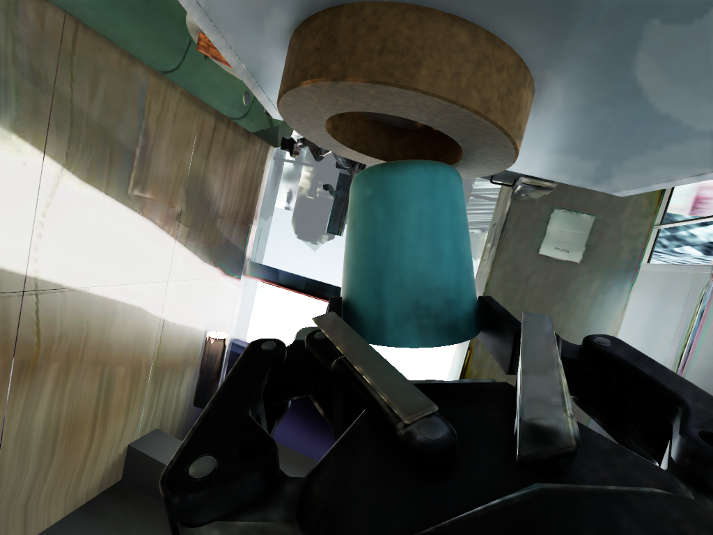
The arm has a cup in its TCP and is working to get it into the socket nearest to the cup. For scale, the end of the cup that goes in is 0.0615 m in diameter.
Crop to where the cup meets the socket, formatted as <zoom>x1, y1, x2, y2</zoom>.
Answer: <zoom>260, 60, 550, 350</zoom>
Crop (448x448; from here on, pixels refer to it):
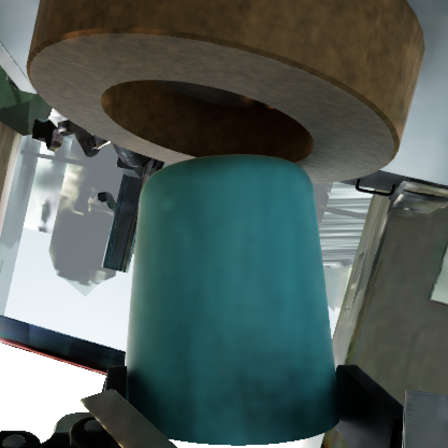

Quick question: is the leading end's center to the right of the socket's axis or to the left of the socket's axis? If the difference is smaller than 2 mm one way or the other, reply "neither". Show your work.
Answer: Leading end at [223, 168], socket at [205, 130]
Gap along the axis ≈ 6.6 mm
Pushed straight in, it lands at [228, 149]
Its miss has a component of 27.4 px to the right
Scale that way ≈ 3.05 px/mm
Offset = 27.4 / 3.05 = 9.0 mm
So: Right

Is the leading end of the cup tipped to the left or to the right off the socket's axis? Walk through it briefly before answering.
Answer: Leading end at [223, 168]
50 mm back along its center line: [225, 314]
If it were straight, that would be at [188, 310]
The difference has a component of 36.8 px to the right
At about 2.85 px/mm, that's 36.8 / 2.85 = 12.9 mm
Its tail end leans asin(12.9 / 50) = 15° that way, so its leading end points to the left
So: Left

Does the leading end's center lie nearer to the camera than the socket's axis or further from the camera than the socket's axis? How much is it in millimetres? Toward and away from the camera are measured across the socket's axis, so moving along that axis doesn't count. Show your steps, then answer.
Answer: Leading end at [223, 168], socket at [205, 130]
Gap along the axis ≈ 6.6 mm
Pushed straight in, it lands at [228, 149]
Its miss has a component of 13.5 px further from the camera
Scale that way ≈ 0.93 px/mm
Offset = 13.5 / 0.93 = 14.5 mm
So: Further, 14.5 mm

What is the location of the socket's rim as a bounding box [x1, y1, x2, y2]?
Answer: [100, 79, 313, 165]

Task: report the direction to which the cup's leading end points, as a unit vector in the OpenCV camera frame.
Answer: [-0.03, -1.00, -0.09]
